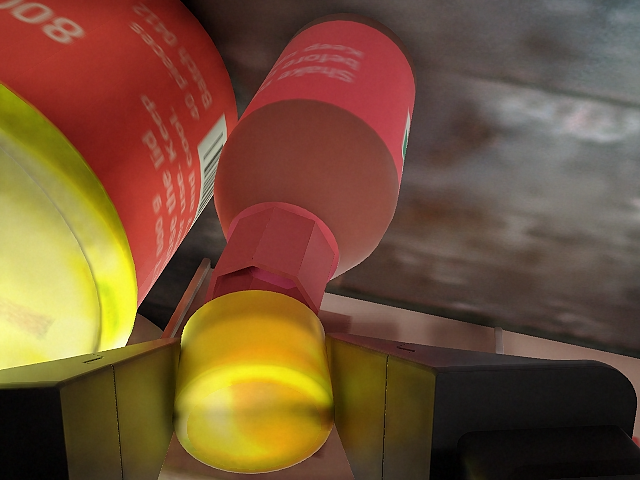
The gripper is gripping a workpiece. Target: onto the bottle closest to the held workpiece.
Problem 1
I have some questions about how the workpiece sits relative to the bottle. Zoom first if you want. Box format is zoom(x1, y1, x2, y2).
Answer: zoom(150, 230, 390, 470)
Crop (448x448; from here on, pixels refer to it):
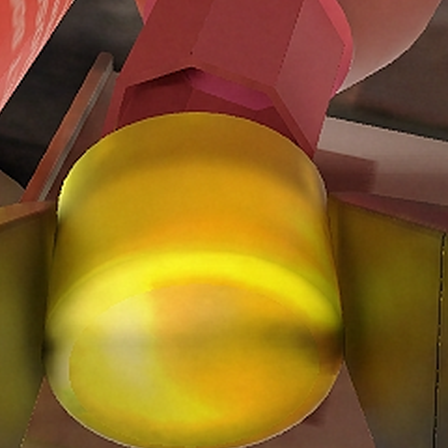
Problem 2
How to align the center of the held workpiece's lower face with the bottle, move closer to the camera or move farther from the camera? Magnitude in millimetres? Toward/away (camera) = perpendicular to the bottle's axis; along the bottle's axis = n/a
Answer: 5.3 mm closer
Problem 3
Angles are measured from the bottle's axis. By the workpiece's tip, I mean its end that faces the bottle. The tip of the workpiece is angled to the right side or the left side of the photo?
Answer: It is angled to the left side.
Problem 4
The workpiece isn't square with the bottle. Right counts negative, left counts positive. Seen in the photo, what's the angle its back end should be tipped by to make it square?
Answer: 14°
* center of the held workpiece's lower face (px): (194, 204)
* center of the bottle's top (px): (205, 146)
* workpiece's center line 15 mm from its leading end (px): (194, 292)
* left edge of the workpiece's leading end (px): (66, 180)
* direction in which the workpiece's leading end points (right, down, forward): [-0.08, -0.58, 0.81]
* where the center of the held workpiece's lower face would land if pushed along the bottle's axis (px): (204, 176)
